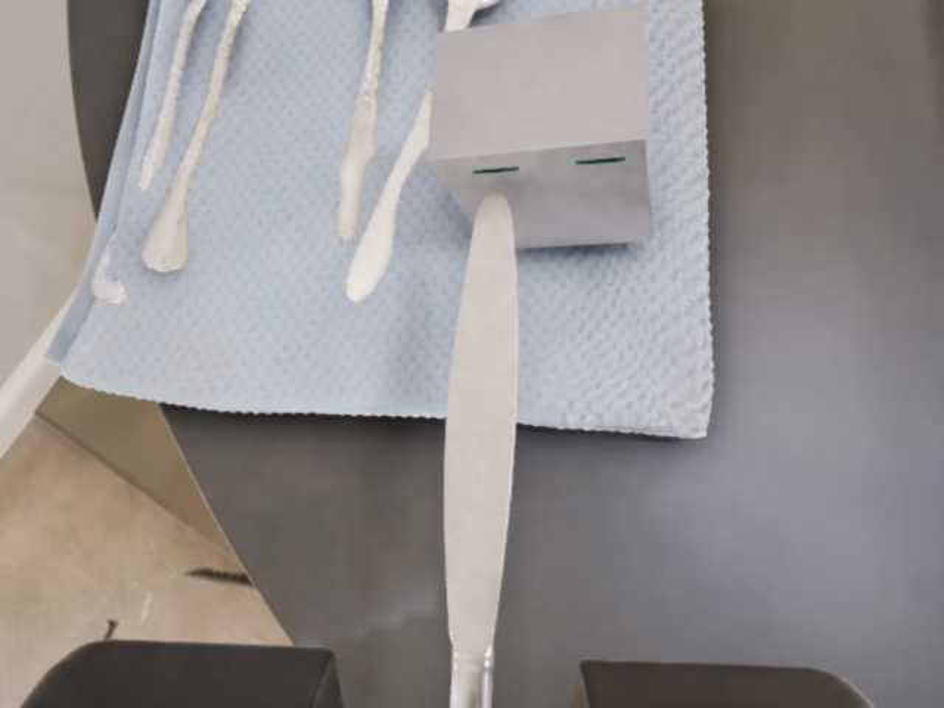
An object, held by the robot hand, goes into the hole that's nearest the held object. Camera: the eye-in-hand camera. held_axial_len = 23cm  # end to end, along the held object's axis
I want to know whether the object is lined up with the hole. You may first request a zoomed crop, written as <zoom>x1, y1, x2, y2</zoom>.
<zoom>370, 150, 580, 360</zoom>
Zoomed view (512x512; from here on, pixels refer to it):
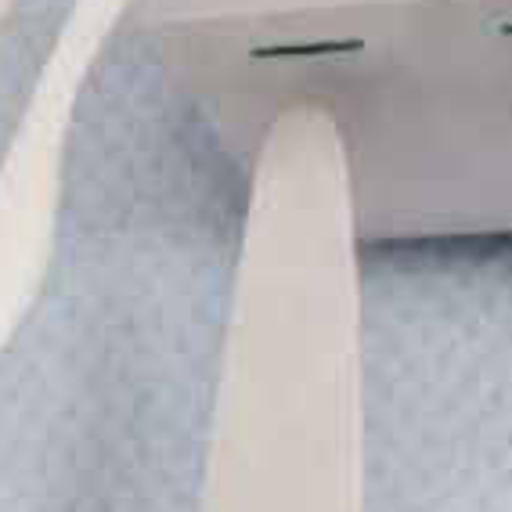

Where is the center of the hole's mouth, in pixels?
(306,49)

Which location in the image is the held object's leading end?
(303,104)

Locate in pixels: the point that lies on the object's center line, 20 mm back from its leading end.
(296,273)

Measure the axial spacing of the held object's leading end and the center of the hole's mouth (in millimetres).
4

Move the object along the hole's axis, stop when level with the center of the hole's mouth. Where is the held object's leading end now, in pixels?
(305,68)

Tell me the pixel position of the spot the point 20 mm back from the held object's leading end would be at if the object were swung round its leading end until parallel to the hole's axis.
(295,275)

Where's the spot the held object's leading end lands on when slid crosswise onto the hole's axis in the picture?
(304,85)

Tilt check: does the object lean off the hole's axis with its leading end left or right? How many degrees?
0 degrees

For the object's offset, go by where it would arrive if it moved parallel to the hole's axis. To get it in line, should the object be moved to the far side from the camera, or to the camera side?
To the camera side, 4 mm.

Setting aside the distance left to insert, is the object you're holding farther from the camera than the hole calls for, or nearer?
Farther

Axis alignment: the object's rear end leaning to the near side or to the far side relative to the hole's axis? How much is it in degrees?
1 degree to the near side

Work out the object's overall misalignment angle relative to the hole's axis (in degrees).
2
